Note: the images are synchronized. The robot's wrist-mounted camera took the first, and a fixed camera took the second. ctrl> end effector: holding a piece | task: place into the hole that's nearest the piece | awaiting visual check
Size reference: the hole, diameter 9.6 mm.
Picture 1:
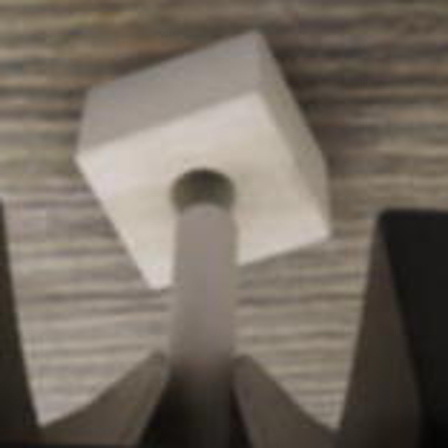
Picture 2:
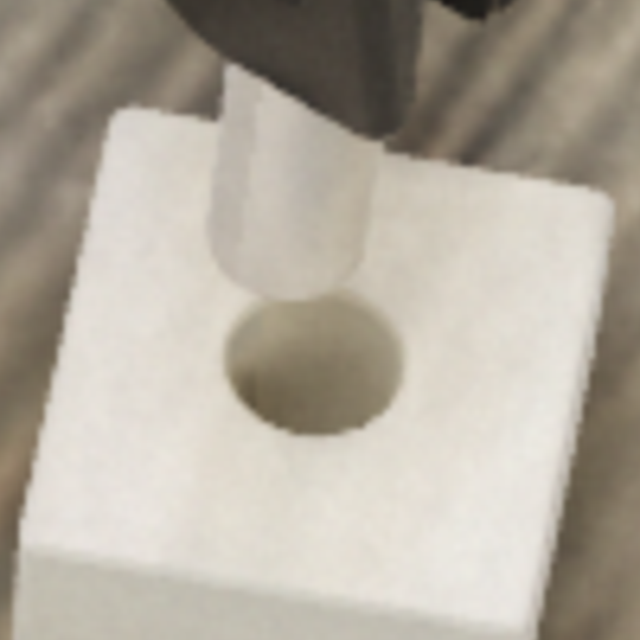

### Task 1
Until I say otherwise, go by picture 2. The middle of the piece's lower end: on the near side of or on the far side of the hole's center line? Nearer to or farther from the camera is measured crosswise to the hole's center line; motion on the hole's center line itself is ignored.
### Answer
Far side
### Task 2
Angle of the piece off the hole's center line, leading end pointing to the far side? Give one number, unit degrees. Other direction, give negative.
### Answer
1
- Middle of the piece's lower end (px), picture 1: (206,224)
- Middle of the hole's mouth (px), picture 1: (203,197)
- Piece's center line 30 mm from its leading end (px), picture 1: (197,432)
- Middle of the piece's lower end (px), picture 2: (286,239)
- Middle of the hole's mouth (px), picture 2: (315,356)
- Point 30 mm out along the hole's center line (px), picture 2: (349,35)
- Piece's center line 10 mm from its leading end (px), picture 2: (299,135)
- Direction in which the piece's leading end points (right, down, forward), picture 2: [-0.12, 0.55, 0.83]
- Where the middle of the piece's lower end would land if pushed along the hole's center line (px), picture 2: (277,322)
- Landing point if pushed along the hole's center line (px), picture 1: (208,181)
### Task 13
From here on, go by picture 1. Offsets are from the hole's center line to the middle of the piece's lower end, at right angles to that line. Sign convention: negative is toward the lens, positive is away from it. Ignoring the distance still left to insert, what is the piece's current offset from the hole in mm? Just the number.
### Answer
-3.0
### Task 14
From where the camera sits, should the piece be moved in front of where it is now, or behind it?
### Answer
behind
